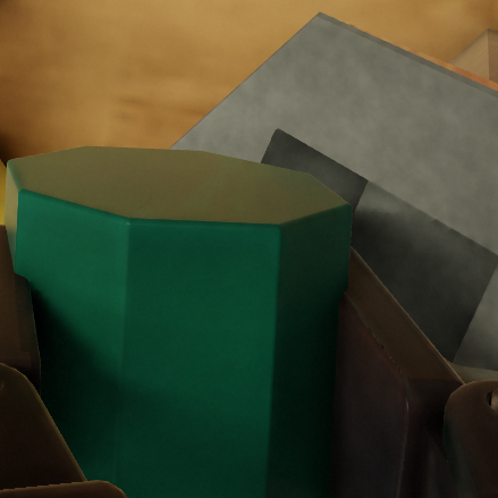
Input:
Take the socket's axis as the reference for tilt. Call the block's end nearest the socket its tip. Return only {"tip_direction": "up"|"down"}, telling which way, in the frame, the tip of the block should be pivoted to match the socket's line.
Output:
{"tip_direction": "down"}
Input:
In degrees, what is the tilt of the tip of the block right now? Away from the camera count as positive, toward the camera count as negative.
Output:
+12°
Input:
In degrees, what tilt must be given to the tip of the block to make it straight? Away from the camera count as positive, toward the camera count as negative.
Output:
-12°
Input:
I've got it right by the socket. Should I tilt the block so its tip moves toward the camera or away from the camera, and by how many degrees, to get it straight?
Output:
Tip toward the camera, 12°
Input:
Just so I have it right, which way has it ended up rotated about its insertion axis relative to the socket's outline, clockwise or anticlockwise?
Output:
Anticlockwise
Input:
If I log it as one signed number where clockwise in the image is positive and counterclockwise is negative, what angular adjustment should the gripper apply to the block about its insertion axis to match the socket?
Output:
14°
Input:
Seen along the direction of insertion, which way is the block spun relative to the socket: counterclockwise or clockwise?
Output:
It's spun counterclockwise.
